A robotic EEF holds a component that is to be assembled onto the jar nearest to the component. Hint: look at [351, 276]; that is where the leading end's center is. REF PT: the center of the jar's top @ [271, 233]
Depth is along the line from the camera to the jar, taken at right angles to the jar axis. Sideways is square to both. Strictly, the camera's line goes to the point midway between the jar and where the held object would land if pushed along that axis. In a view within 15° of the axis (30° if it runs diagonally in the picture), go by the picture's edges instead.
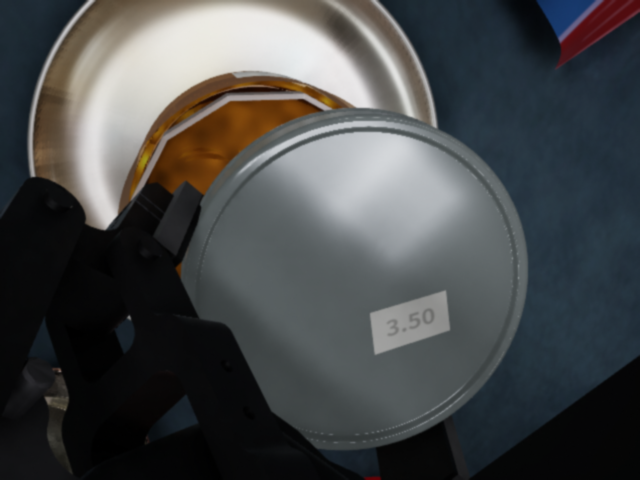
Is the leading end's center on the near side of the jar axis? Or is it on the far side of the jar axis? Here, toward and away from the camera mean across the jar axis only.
far side
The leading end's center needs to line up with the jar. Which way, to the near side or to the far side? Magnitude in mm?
near side, 13.7 mm
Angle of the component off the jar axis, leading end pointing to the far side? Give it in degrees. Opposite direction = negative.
0
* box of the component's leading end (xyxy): [181, 107, 508, 426]
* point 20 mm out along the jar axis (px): [280, 254]
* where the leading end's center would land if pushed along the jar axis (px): [334, 251]
